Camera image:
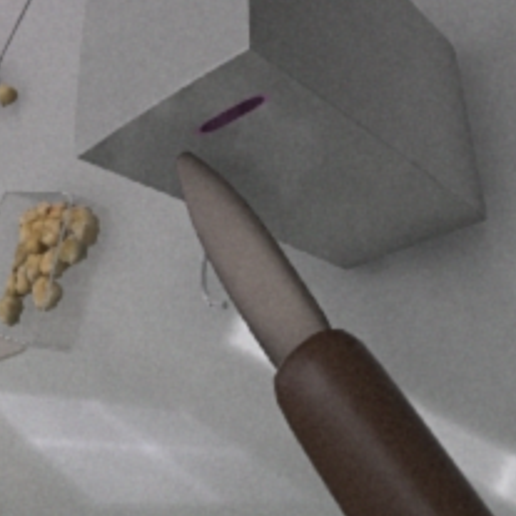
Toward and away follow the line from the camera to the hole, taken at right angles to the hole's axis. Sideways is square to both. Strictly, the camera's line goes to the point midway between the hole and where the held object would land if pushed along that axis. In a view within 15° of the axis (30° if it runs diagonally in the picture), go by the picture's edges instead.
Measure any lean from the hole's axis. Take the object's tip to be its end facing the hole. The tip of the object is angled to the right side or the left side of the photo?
It is angled to the left side.
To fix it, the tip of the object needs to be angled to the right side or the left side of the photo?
It needs to be angled to the right side.
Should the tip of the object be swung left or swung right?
It should be swung right.
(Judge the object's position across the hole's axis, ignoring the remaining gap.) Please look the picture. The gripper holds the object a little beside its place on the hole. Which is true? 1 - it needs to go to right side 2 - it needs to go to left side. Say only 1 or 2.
1
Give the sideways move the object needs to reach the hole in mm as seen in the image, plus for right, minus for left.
+8.8 mm
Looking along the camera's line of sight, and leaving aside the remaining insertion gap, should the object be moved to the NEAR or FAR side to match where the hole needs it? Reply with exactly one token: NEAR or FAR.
NEAR
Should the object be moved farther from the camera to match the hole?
No
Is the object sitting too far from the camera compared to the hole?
Yes
